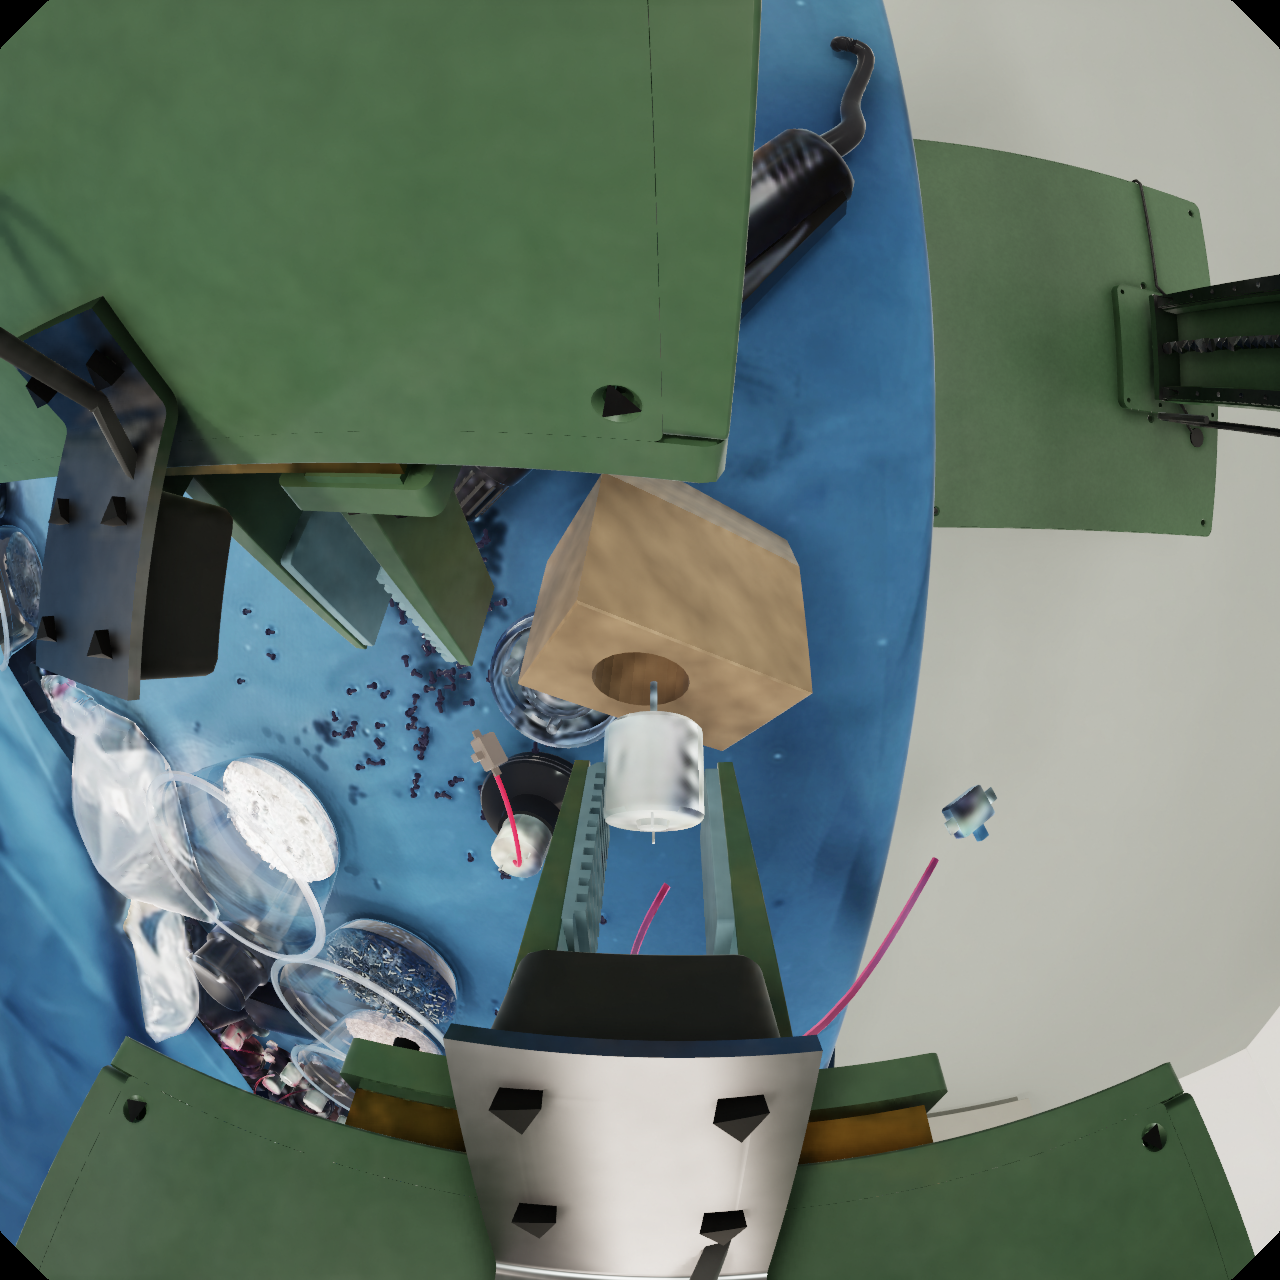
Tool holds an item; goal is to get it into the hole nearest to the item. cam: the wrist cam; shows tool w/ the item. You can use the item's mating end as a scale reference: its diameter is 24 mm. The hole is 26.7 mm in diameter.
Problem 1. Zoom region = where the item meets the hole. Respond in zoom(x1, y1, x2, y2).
zoom(400, 580, 890, 1070)
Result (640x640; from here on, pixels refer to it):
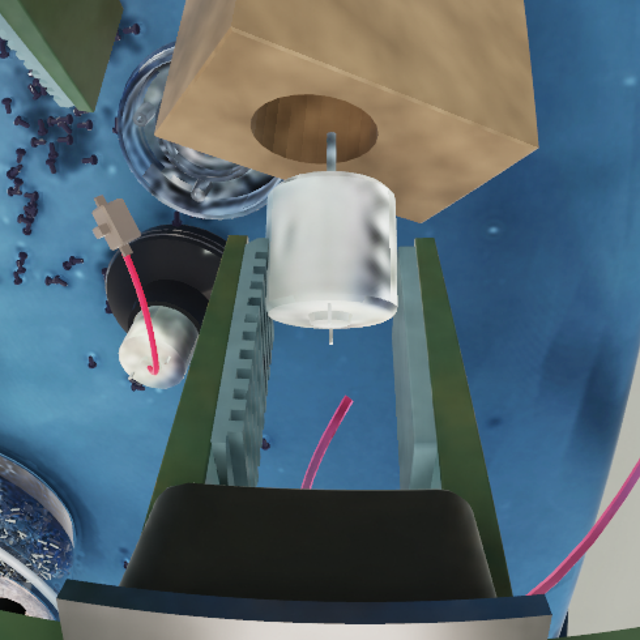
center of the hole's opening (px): [314, 131]
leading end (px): [331, 134]
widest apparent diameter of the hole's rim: 129 px
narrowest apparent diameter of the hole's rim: 69 px
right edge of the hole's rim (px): [378, 137]
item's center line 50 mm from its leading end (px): [329, 393]
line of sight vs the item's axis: 64°
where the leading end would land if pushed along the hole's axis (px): [333, 111]
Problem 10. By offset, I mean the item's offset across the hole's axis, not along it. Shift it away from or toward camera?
Away
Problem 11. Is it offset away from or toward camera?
Toward
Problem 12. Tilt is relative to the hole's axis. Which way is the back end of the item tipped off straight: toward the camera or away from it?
The back end is tipped away from the camera.
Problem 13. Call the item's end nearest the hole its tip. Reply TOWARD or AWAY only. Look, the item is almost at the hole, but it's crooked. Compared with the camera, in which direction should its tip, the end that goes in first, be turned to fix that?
AWAY
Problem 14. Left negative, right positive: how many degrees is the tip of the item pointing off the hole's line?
-4°
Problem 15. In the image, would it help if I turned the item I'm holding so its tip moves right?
Yes
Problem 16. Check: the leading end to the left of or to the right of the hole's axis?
right
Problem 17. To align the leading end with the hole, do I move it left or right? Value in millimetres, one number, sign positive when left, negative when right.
4
